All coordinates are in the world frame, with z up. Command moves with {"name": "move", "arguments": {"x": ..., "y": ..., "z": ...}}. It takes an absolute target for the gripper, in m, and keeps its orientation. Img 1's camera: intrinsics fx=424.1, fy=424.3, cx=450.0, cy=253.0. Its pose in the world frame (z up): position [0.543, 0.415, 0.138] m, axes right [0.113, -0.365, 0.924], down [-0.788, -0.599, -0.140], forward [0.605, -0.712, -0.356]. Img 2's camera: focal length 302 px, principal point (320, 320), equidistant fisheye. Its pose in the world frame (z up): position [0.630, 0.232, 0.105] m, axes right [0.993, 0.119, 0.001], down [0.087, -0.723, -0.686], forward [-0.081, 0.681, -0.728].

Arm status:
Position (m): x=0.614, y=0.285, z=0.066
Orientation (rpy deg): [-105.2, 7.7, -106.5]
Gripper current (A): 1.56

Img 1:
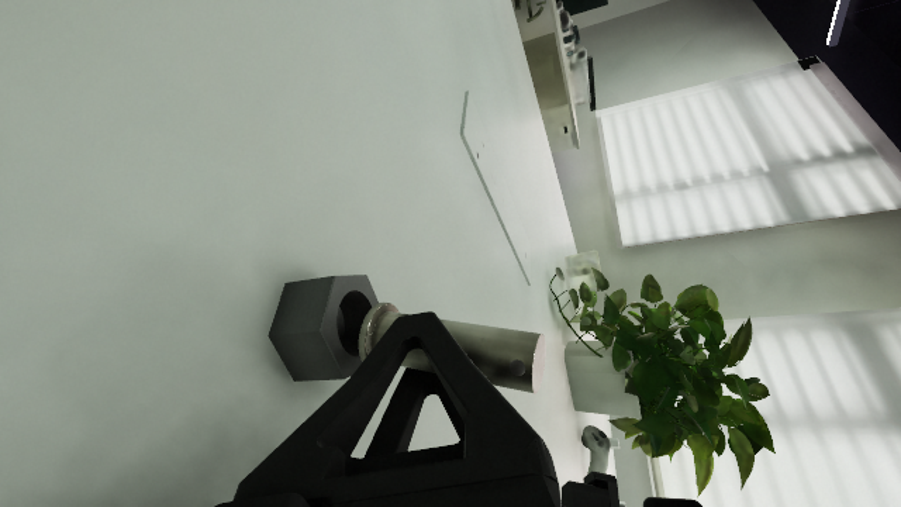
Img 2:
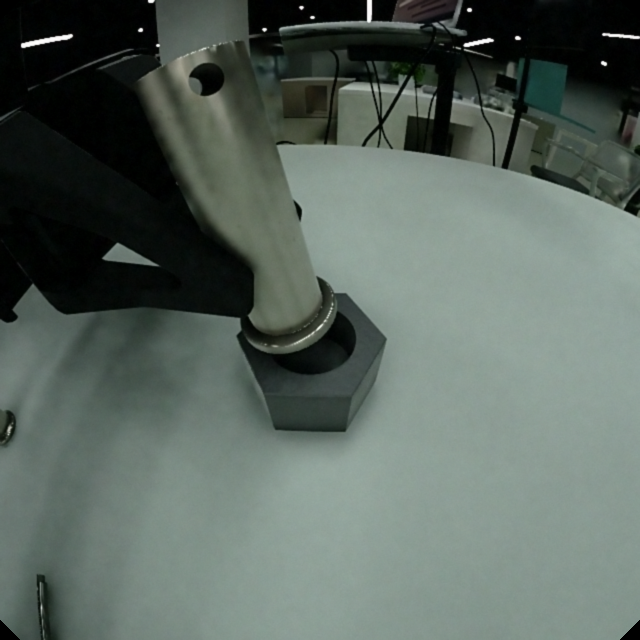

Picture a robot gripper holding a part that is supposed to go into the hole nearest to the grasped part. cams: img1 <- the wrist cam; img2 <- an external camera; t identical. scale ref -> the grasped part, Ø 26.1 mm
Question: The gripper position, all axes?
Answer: x=0.614, y=0.285, z=0.066
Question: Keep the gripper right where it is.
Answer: {"name": "move", "arguments": {"x": 0.614, "y": 0.285, "z": 0.066}}
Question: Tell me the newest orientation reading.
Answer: [-105.2, 7.7, -106.5]
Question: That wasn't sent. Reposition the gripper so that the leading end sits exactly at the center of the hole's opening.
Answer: {"name": "move", "arguments": {"x": 0.619, "y": 0.287, "z": 0.056}}
